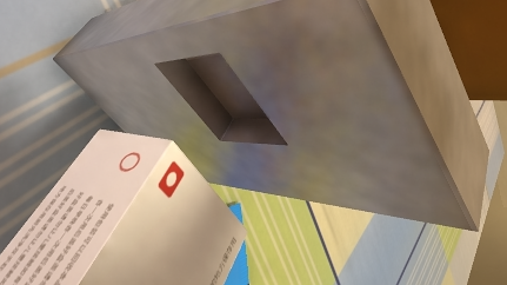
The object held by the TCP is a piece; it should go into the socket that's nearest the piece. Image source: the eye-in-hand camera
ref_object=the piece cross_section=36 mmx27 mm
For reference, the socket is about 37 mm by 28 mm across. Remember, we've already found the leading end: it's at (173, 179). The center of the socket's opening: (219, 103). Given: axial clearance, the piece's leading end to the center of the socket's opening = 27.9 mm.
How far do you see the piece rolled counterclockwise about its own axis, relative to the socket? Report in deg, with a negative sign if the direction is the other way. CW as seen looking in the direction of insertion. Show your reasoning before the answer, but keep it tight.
Across its leading end, its midline runs from (132, 133) to (208, 218)
Matched to the socket, that would run from (127, 132) to (213, 219)
So it's rolled about 6° clockwise
Answer: -6
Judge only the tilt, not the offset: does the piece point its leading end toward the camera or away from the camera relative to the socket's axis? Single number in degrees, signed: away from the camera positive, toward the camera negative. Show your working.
If it were straight, the piece would be seen about 73° from end-on
It's seen about 73° from end-on
Its tail end leans 73 - 73 = 0°
Answer: 0
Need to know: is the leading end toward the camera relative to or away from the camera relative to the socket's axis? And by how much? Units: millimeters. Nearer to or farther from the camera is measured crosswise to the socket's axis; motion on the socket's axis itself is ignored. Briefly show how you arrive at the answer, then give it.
Leading end at (173, 179), socket at (219, 103)
Gap along the axis ≈ 27.9 mm
Pushed straight in, it lands at (224, 96)
Its miss has a component of 8.9 px toward the camera
Scale that way ≈ 1.72 px/mm
Offset = 8.9 / 1.72 = 5.2 mm
Answer: Toward, 5.2 mm
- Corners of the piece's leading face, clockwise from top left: (99, 128), (173, 139), (249, 231), (174, 207)
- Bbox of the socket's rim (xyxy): [153, 52, 288, 145]
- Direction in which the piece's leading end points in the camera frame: [0.49, -0.70, 0.52]
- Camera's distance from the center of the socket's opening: 11.7 cm
